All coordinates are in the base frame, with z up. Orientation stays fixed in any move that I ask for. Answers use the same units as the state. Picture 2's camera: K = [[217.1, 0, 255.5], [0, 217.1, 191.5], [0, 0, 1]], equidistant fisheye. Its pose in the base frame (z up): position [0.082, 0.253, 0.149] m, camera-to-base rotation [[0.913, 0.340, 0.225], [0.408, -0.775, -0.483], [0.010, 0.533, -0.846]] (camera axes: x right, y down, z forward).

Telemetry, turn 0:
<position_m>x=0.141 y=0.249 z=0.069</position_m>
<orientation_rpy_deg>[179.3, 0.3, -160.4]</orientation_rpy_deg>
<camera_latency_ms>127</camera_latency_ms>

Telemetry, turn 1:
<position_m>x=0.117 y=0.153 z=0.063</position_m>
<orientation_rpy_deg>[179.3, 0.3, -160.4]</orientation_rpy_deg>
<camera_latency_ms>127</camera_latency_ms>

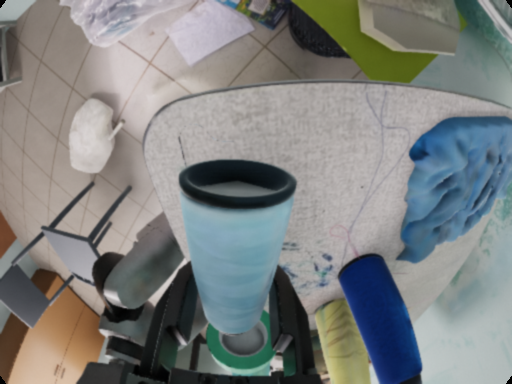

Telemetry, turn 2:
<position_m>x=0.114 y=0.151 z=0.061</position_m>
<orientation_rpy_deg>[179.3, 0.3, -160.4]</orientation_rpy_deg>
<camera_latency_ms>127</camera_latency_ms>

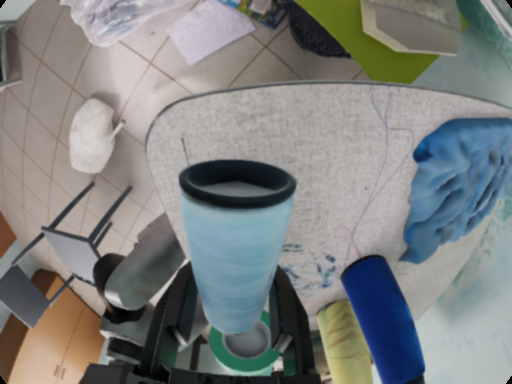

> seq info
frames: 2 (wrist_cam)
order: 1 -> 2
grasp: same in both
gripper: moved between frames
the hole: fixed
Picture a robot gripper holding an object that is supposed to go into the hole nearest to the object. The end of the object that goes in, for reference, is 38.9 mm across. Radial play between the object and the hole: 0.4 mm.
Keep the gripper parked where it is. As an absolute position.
x=0.114 y=0.151 z=0.061
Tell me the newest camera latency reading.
127 ms
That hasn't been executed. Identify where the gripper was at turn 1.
x=0.117 y=0.153 z=0.063
